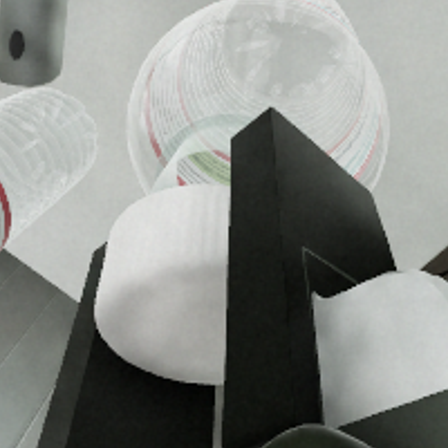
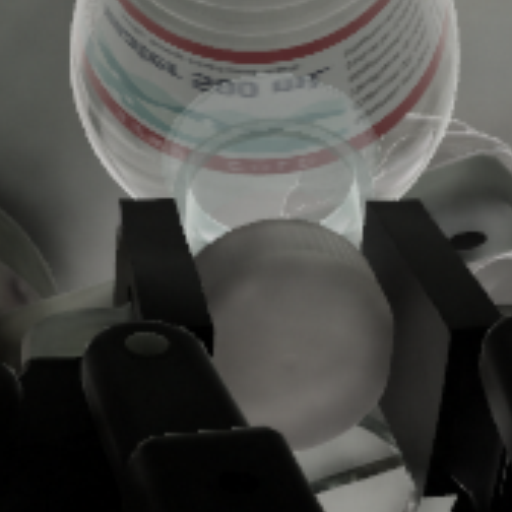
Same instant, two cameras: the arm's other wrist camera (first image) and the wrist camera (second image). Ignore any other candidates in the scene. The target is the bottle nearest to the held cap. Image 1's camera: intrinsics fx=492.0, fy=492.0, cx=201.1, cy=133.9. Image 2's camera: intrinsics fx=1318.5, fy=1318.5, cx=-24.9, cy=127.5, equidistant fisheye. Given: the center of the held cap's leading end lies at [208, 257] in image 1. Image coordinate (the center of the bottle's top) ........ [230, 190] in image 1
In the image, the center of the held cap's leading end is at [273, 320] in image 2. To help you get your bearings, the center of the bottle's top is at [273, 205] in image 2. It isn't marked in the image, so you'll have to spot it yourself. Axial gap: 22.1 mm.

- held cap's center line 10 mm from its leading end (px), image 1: [204, 324]
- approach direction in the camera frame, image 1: [0.22, -0.33, 0.92]
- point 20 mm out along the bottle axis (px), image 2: [278, 308]
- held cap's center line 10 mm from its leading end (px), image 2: [288, 357]
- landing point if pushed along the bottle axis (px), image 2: [268, 204]
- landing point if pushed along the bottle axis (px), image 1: [233, 188]
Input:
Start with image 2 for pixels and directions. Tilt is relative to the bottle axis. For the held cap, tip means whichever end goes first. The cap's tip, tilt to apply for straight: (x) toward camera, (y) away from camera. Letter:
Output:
x
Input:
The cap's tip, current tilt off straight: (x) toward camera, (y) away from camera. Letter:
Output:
y
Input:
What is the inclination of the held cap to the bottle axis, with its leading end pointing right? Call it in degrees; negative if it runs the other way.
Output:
-9
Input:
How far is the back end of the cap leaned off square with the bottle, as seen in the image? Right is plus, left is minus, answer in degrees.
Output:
9°
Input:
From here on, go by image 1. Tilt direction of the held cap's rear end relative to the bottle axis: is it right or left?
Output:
right
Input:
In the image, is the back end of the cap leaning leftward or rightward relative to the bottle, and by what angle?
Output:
Rightward, 14°
